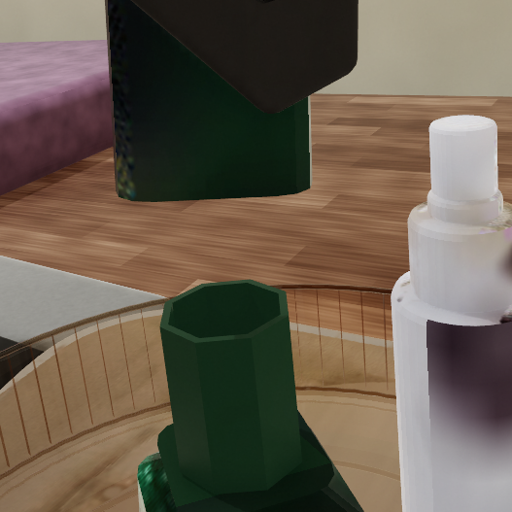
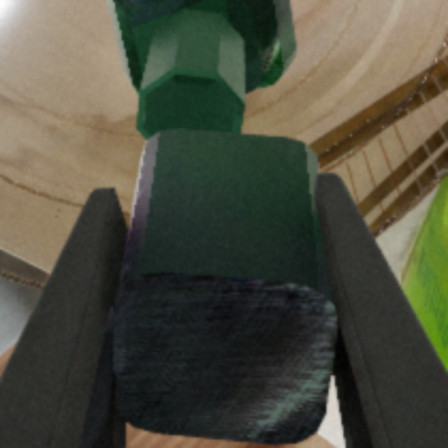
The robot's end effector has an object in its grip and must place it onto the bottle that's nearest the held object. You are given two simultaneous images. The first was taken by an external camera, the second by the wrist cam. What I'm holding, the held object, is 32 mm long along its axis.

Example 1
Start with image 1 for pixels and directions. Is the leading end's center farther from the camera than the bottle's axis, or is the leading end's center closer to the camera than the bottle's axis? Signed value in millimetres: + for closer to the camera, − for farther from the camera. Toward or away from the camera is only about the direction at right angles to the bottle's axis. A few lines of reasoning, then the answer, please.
Image 1: leading end at x=213, y=169, bottle at x=224, y=308
Image 2: leading end at x=226, y=207, bottle at x=190, y=116
Let g be the gap along the axis, d the offset away from image 1's camera, and s the offset to the right in image 1
s ≈ 0.8 mm
In image 1 it looks 21.6 mm out along the axis: 0.89 g + 0.45 d = 21.6
In image 2 it looks 7.9 mm across the axis (right is positive): -1.0 d - 0.06 s = 7.9
Solving: g = 28.3 mm, d = -7.9 mm
Answer: 7.9
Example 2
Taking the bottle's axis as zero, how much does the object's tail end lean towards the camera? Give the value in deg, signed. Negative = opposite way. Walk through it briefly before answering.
If it were straight, the object would be seen about 73° from end-on
It's seen about 74° from end-on
Its tail end leans 74 - 73 = 1° farther from the camera, so its leading end points closer to the camera
Answer: -1
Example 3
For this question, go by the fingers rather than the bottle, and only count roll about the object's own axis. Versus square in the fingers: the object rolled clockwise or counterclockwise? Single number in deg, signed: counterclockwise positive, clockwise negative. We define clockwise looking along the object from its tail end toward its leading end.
-9
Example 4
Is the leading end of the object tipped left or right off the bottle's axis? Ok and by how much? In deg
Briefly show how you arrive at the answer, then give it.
Leading end at x=213, y=169
10 mm back along its center line: x=210, y=107
If it were straight, that would be at x=206, y=107
The difference has a component of 4.5 px right
At about 6.48 px/mm, that's 4.5 / 6.48 = 0.7 mm
Its tail end leans asin(0.7 / 10) = 4° that way, so its leading end points left
Answer: Left, 4°
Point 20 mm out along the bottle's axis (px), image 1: x=212, y=202
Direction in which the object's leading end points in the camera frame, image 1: [0.03, 0.97, 0.25]
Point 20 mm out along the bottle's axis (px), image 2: x=183, y=177
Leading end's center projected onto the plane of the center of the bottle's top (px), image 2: x=228, y=115
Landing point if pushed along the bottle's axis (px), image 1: x=231, y=329
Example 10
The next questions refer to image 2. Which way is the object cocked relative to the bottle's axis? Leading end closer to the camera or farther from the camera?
Farther
